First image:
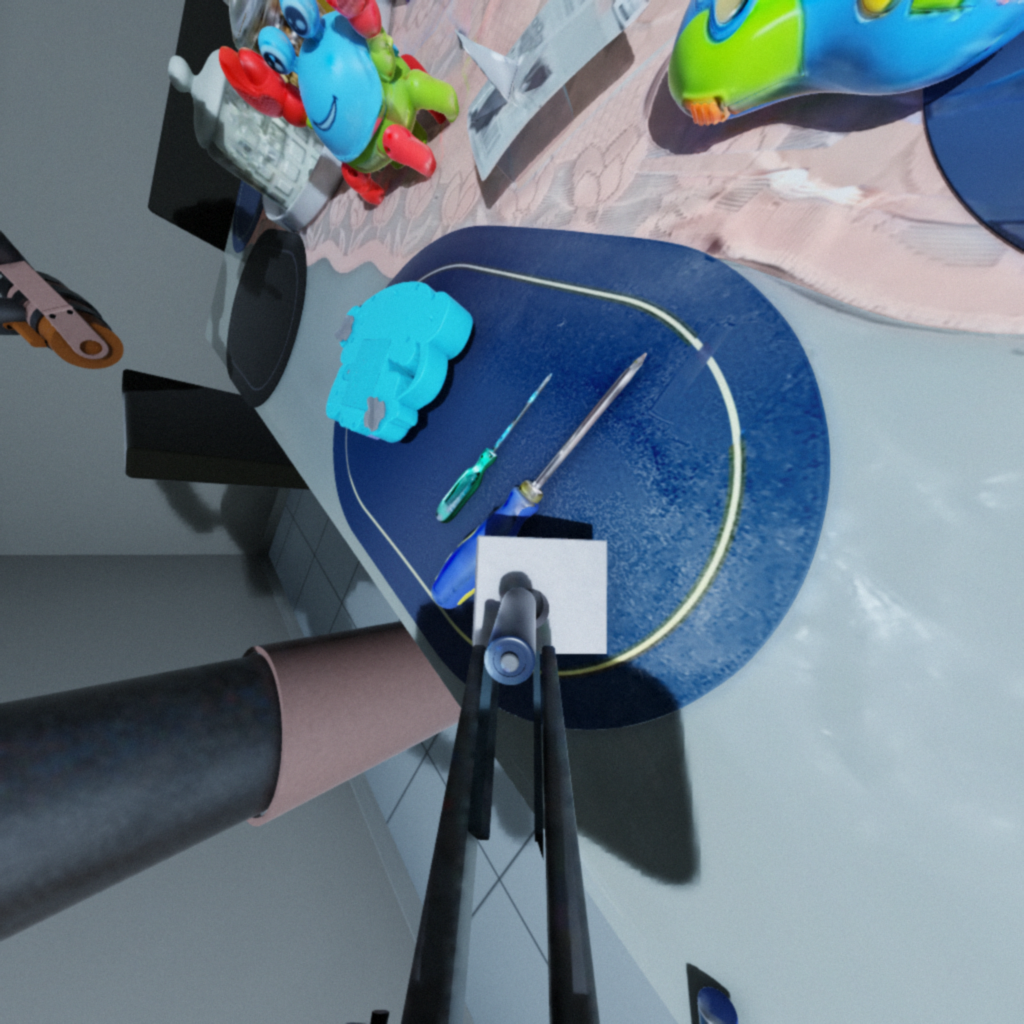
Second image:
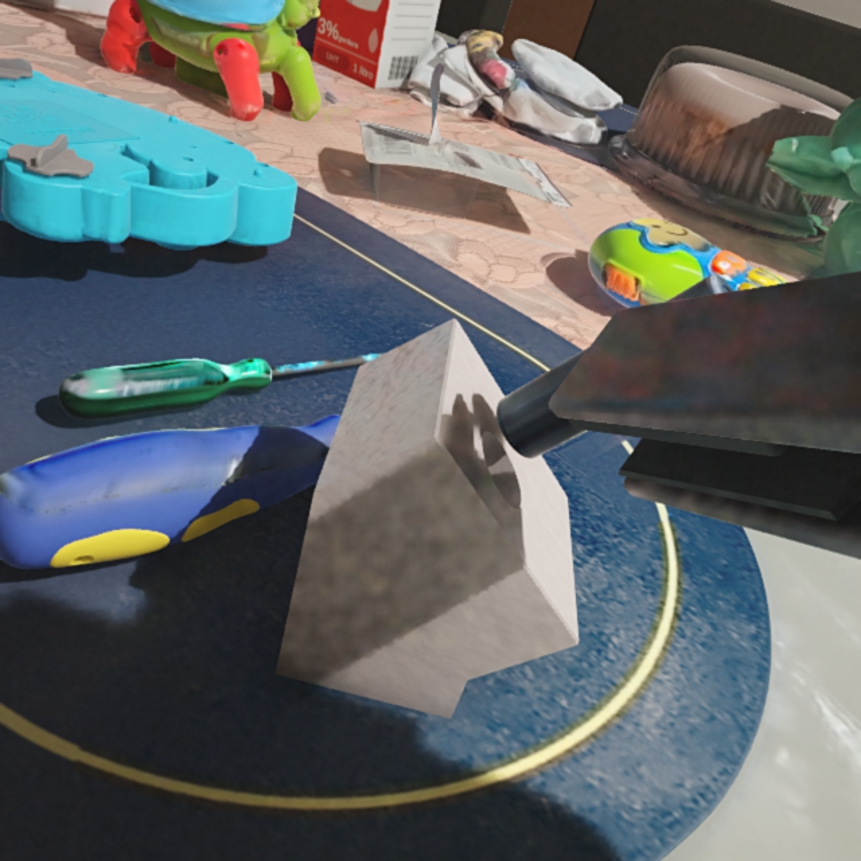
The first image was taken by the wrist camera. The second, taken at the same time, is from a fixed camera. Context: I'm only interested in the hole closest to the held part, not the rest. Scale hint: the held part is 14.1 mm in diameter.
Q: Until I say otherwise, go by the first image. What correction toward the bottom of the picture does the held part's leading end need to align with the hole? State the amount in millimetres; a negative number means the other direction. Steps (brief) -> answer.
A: Leading end at x=518, y=603, hole at x=529, y=609
Gap along the axis ≈ 6.4 mm
Pushed straight in, it lands at x=516, y=601
Its miss has a component of 7.8 px toward the top of the picture
Scale that way ≈ 2.37 px/mm
Offset = 7.8 / 2.37 = 3.3 mm
So: 3.3
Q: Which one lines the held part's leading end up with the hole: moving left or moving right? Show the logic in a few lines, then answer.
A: Leading end at x=518, y=603, hole at x=529, y=609
Gap along the axis ≈ 6.4 mm
Pushed straight in, it lands at x=516, y=601
Its miss has a component of 12.9 px left
Scale that way ≈ 2.29 px/mm
Offset = 12.9 / 2.29 = 5.6 mm
So: right
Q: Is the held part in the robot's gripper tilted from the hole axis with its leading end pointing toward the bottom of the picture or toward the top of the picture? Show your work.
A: Leading end at x=518, y=603
50 mm back along its center line: x=509, y=662
If it were straight, that would be at x=545, y=632
The difference has a component of 30.3 px toward the bottom of the picture
At about 3.86 px/mm, that's 30.3 / 3.86 = 7.8 mm
Its back end leans asin(7.8 / 50) = 9° that way, so its leading end points toward the top of the picture
So: up
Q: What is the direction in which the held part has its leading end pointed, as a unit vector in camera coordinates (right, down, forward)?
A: [0.07, -0.05, 1.00]
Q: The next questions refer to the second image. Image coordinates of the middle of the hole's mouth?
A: x=502, y=469
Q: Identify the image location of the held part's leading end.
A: x=516, y=429
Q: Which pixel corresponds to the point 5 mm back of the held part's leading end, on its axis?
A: x=535, y=418
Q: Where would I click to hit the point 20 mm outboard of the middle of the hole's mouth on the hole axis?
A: x=590, y=432
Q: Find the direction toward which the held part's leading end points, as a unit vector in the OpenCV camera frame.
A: [-0.71, 0.43, 0.56]
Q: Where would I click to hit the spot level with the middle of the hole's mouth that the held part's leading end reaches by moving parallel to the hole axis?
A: x=489, y=441
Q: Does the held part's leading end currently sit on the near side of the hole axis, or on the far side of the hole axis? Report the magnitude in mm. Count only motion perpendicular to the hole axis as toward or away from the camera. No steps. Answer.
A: 0.3 mm to the near side
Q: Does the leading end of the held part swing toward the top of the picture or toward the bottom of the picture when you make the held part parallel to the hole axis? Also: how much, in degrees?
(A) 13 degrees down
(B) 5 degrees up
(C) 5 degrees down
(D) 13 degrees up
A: B
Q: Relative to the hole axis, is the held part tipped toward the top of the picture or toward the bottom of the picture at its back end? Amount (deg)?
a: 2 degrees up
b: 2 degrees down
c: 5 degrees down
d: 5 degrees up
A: d
